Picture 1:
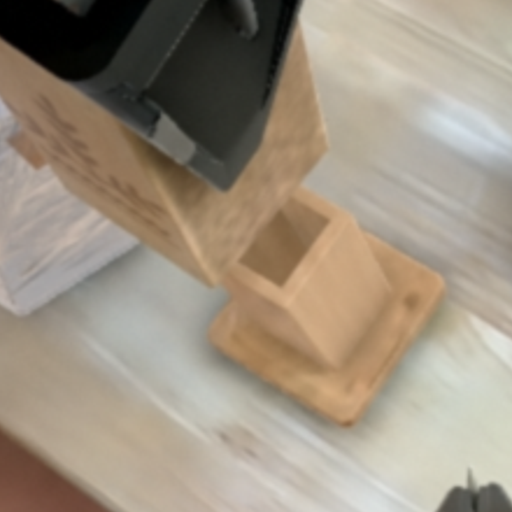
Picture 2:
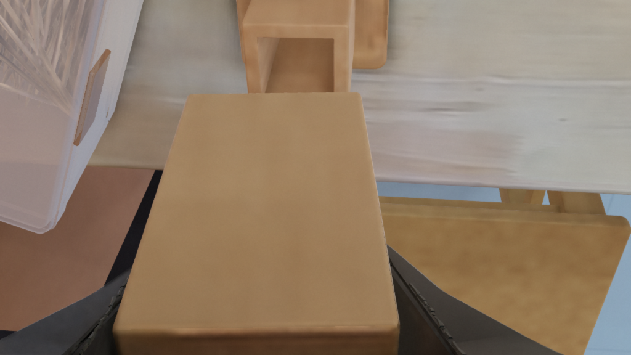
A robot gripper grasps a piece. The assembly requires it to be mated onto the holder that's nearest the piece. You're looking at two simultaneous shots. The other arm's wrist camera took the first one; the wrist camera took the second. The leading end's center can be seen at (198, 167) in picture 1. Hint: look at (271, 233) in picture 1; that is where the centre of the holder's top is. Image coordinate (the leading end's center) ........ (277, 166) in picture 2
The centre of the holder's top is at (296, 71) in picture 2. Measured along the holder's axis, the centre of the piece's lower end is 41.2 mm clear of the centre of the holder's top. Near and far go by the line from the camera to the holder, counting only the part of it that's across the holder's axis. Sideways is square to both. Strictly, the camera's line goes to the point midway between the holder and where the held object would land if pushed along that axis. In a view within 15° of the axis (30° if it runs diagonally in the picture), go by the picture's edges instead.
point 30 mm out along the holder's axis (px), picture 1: (231, 176)
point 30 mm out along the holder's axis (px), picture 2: (284, 126)
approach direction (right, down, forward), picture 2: [0.08, -0.61, 0.78]
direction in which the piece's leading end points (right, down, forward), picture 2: [-0.02, -0.54, 0.84]
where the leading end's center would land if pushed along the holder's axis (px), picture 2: (294, 85)
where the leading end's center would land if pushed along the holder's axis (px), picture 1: (258, 247)
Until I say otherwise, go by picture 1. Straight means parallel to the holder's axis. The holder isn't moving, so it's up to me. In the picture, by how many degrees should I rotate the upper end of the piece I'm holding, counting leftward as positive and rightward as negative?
6.8°
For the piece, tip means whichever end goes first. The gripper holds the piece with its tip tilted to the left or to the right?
The tip is tilted to the left.
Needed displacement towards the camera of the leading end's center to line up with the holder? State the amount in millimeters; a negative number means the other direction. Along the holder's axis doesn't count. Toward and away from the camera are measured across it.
-1.1
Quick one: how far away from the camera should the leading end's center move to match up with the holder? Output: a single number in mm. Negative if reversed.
1.1
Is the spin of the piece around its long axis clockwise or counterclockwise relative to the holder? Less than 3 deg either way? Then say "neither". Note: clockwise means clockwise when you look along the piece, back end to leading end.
neither
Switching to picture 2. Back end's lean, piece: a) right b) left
a
